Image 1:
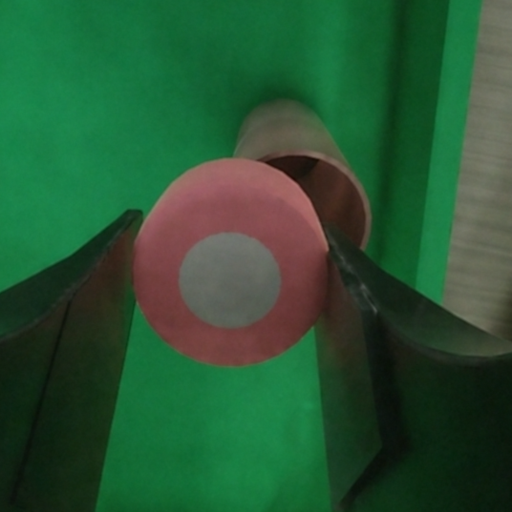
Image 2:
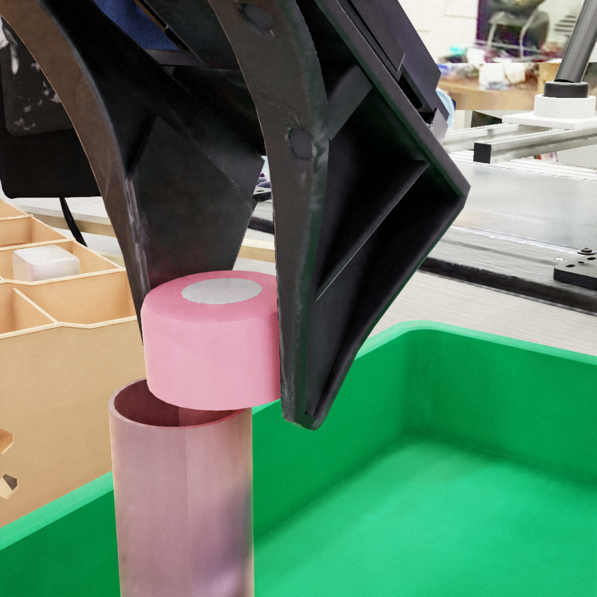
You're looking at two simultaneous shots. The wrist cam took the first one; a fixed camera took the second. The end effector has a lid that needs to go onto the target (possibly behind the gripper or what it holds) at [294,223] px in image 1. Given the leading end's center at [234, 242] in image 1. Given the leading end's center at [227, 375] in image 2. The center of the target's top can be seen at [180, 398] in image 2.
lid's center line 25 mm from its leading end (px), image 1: [229, 281]
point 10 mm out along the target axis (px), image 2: [179, 366]
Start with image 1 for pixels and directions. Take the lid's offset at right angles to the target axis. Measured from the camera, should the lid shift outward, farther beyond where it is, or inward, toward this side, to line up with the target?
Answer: Inward
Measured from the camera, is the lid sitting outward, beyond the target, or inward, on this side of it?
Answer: Outward
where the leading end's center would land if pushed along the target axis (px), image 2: [227, 409]
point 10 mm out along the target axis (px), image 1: [297, 236]
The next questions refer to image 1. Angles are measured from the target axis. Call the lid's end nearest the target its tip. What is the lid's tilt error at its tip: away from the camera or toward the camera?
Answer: The tip is off by 3° away from the camera.
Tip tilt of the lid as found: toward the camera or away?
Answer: As found, the tip is tilted 3° away from the camera.
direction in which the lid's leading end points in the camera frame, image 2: [0.03, 0.94, 0.33]
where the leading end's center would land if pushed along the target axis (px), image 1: [236, 229]
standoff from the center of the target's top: 10.3 mm
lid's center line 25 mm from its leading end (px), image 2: [221, 290]
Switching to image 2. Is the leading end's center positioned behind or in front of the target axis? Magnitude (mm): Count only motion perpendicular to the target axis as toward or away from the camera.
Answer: in front, 9.0 mm
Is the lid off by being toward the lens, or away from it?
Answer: Toward the lens, 9.0 mm.
